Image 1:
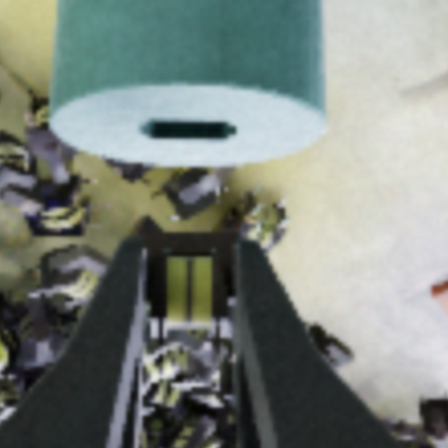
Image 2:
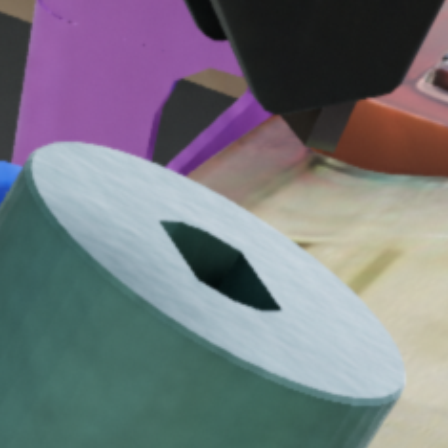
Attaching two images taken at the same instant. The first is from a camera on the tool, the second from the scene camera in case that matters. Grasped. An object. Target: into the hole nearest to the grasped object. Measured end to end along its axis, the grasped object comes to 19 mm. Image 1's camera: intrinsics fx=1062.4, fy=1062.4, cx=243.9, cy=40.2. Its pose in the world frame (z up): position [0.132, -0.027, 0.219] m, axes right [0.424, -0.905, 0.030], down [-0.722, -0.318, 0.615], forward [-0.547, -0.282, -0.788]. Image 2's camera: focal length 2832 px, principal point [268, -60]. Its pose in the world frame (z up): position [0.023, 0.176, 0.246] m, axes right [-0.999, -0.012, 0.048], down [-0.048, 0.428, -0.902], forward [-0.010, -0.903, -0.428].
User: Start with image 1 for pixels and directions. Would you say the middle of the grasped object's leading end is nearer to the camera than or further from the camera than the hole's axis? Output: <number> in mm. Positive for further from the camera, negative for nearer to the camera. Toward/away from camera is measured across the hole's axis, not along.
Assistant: -1.9
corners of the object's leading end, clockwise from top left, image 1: [140, 231], [239, 232], [238, 239], [141, 238]
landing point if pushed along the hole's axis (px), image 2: [202, 256]

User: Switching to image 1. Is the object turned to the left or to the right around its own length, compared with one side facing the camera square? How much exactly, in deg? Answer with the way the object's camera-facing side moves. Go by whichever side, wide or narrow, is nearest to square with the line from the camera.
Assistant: 0°
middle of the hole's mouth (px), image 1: [188, 130]
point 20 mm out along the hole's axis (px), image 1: [185, 253]
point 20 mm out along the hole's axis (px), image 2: [320, 103]
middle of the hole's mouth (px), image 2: [220, 265]
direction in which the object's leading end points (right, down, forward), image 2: [-0.39, 0.88, 0.26]
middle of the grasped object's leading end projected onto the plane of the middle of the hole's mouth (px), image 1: [192, 127]

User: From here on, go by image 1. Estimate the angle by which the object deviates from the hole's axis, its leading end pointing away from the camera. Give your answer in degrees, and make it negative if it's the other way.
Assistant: 8

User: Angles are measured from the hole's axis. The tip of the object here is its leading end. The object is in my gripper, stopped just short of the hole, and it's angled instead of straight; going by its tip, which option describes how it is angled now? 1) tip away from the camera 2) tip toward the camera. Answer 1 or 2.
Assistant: 1
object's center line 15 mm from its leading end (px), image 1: [188, 332]
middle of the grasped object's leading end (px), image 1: [190, 235]
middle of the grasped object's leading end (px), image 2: [290, 113]

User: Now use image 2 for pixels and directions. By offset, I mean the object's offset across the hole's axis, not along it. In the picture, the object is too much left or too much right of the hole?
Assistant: Too much left

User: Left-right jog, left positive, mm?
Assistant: -2.0 mm
